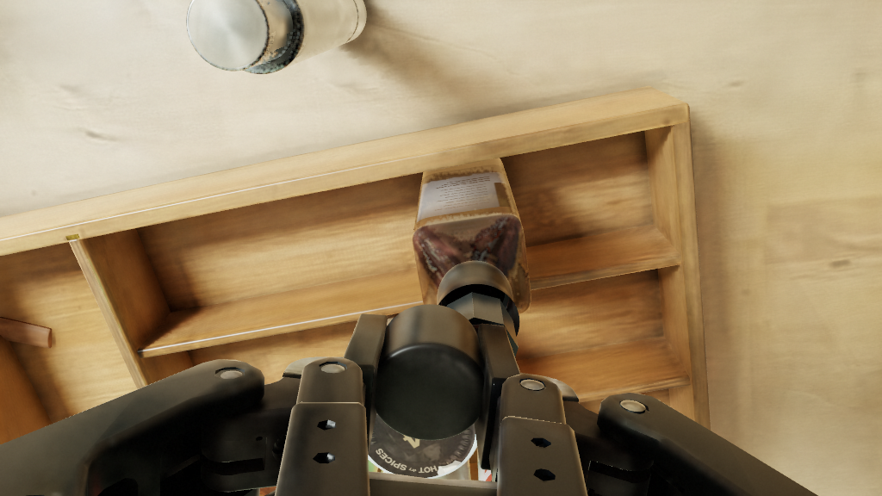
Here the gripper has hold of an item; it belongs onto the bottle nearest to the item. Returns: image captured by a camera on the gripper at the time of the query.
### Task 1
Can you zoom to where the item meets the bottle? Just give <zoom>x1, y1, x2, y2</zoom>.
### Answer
<zoom>250, 170, 550, 470</zoom>
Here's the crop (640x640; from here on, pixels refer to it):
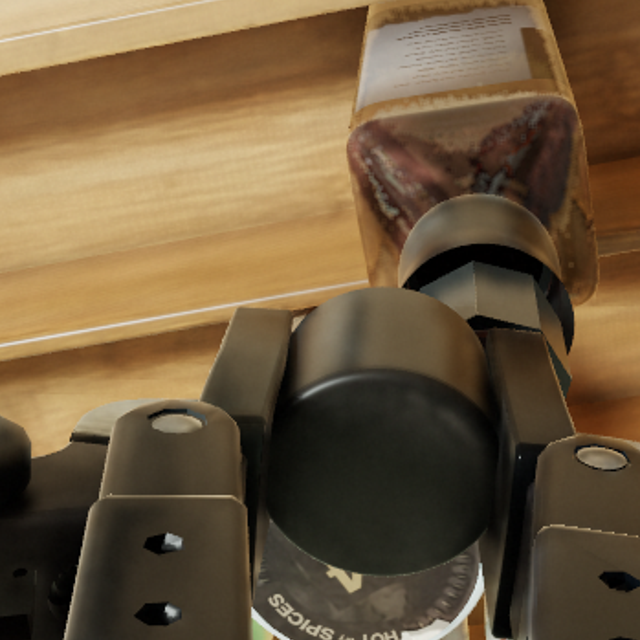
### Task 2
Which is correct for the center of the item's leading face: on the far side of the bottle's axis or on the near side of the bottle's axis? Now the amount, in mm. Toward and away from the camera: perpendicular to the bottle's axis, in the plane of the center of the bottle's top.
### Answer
5.8 mm to the near side
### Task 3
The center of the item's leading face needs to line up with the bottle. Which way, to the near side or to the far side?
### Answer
far side
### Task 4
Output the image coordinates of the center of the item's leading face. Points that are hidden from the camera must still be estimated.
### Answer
(384, 380)
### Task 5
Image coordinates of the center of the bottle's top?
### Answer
(487, 389)
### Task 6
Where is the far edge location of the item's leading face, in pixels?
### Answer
(386, 470)
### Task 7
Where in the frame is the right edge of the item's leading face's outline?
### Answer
(490, 379)
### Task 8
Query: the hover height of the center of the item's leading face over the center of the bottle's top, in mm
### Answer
7.3
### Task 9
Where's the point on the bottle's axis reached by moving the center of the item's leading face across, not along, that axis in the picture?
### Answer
(489, 420)
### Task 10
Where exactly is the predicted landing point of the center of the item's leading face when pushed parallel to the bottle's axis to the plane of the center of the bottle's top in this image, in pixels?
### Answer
(386, 351)
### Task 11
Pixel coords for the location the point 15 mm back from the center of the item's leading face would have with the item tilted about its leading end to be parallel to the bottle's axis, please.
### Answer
(380, 449)
